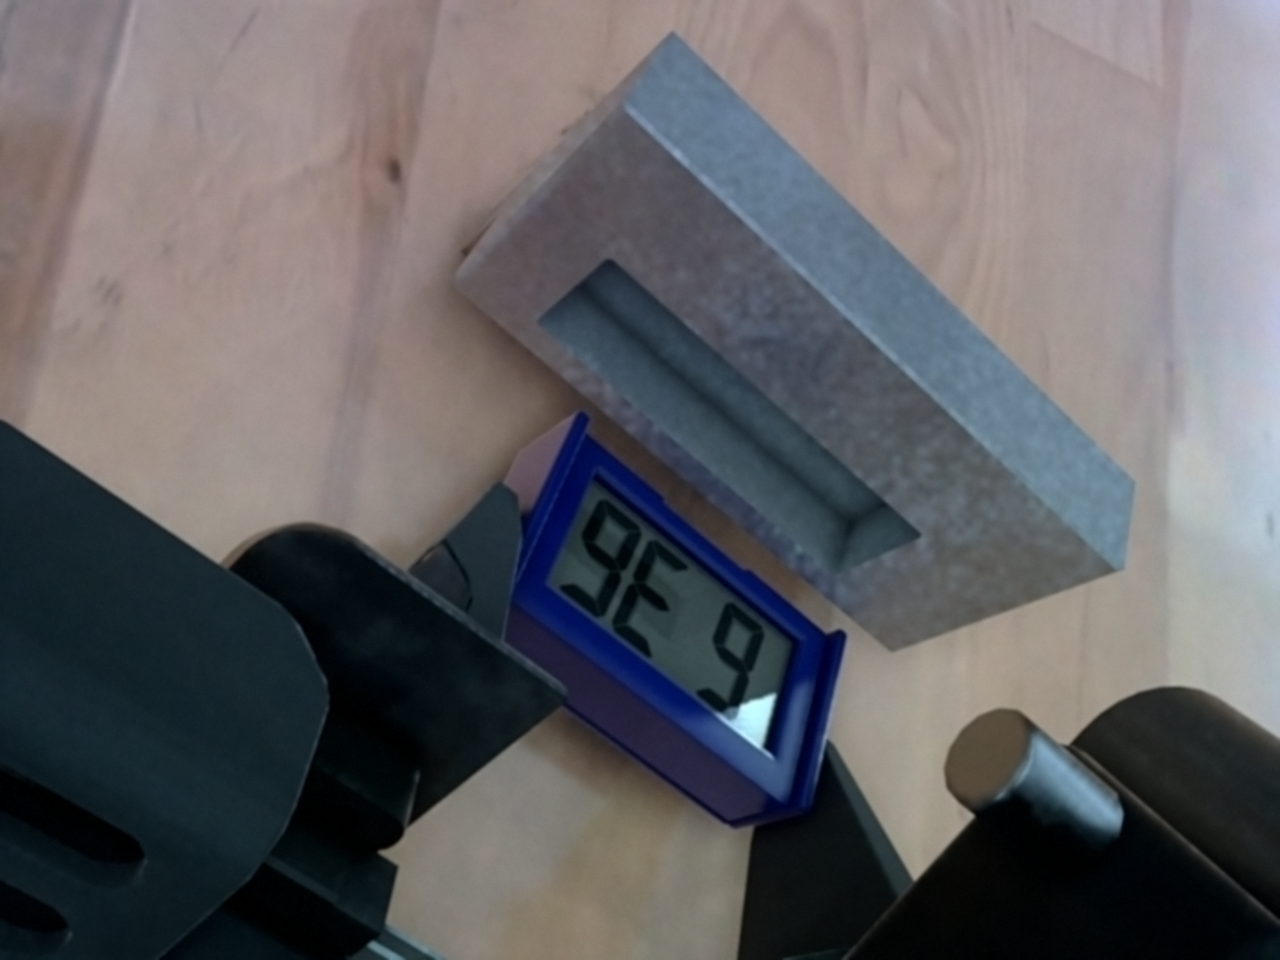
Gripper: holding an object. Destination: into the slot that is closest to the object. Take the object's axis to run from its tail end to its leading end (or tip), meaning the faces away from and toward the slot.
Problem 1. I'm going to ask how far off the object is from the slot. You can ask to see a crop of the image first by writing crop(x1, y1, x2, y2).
crop(340, 240, 1010, 910)
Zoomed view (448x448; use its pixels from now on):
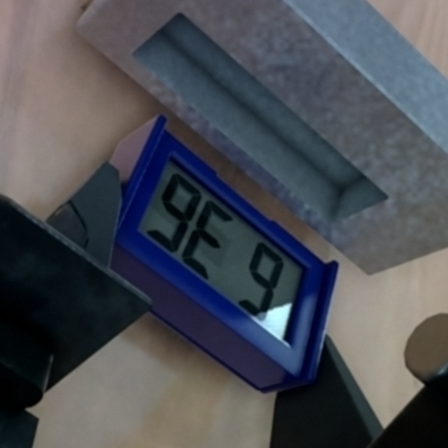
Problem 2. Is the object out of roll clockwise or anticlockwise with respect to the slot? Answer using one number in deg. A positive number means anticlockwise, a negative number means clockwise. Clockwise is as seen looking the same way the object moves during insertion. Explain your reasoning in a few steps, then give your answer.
Across its leading end, its midline runs from (140, 126) to (316, 272)
Matched to the slot, that would run from (136, 129) to (321, 270)
So it's rolled about 3° clockwise
So: -3
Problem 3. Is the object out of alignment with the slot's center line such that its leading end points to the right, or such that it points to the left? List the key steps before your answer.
Leading end at (233, 203)
30 mm back along its center line: (198, 303)
If it were straight, that would be at (190, 302)
The difference has a component of 8.0 px to the right
At about 4.52 px/mm, that's 8.0 / 4.52 = 1.8 mm
Its tail end leans asin(1.8 / 30) = 3° that way, so its leading end points to the left
So: Left
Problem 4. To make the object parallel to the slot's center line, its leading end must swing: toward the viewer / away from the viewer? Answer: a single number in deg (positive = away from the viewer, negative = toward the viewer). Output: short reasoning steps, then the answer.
Leading end at (233, 203)
30 mm back along its center line: (198, 303)
If it were straight, that would be at (190, 302)
The difference has a component of 1.9 px toward the viewer
At about 2.24 px/mm, that's 1.9 / 2.24 = 0.8 mm
Its tail end leans asin(0.8 / 30) = 2° that way, so its leading end points away from the viewer
So: -2
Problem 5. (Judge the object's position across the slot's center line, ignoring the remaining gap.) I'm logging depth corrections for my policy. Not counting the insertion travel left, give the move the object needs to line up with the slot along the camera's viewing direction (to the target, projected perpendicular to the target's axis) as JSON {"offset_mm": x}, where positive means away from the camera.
{"offset_mm": -25.8}
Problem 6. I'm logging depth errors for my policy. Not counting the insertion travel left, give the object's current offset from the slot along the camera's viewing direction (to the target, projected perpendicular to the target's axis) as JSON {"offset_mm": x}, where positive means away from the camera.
{"offset_mm": 25.8}
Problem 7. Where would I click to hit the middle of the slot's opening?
(261, 127)
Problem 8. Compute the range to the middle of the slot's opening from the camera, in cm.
18.3 cm
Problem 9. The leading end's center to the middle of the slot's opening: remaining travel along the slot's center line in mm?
3.2 mm
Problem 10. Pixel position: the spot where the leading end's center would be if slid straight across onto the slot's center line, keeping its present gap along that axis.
(257, 137)
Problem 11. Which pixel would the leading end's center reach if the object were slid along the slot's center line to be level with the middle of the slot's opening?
(237, 193)
